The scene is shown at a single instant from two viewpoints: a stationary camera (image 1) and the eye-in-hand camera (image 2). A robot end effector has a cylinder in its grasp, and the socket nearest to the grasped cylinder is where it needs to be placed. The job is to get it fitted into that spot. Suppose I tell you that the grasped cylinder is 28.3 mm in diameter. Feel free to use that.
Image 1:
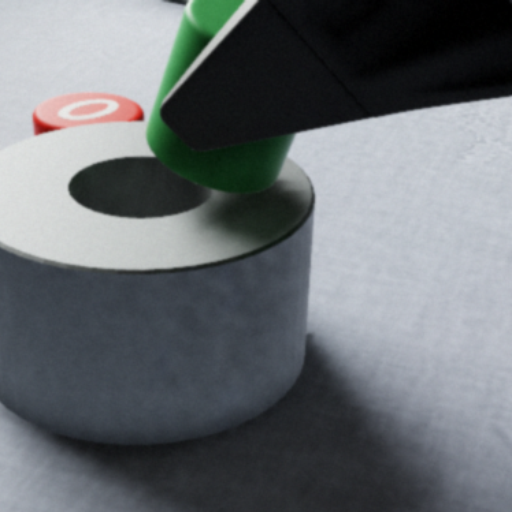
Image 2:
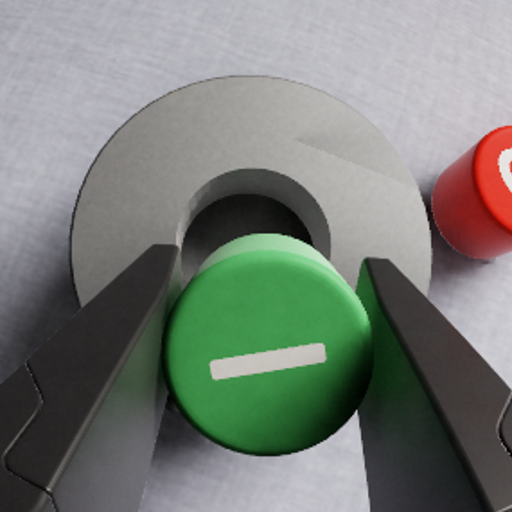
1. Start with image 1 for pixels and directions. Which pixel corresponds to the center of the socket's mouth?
[142, 185]

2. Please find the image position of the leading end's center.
[211, 155]

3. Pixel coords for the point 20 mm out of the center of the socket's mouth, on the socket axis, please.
[139, 92]

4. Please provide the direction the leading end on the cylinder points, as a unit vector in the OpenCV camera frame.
[-0.36, 0.76, 0.53]

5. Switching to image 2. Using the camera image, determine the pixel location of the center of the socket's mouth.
[254, 242]

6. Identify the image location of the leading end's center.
[266, 313]

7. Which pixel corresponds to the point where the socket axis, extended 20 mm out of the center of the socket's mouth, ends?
[264, 216]

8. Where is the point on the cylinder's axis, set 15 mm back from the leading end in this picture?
[266, 334]

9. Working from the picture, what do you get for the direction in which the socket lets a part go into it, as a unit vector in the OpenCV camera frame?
[0.00, 0.05, 1.00]

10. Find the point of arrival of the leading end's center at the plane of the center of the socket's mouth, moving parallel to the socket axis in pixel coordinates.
[262, 316]

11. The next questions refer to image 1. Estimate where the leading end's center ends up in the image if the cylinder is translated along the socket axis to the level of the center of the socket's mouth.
[211, 184]

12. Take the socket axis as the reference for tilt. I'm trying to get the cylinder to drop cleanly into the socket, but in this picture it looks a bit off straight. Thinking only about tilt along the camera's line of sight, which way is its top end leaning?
Toward the camera

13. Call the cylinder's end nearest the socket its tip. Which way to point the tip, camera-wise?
Toward the camera.

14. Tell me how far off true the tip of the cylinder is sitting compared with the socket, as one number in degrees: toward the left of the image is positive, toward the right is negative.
17°

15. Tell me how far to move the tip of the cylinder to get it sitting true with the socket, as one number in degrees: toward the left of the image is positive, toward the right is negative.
-17°

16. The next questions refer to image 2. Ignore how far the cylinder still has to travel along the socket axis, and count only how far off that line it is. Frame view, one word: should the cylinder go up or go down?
up
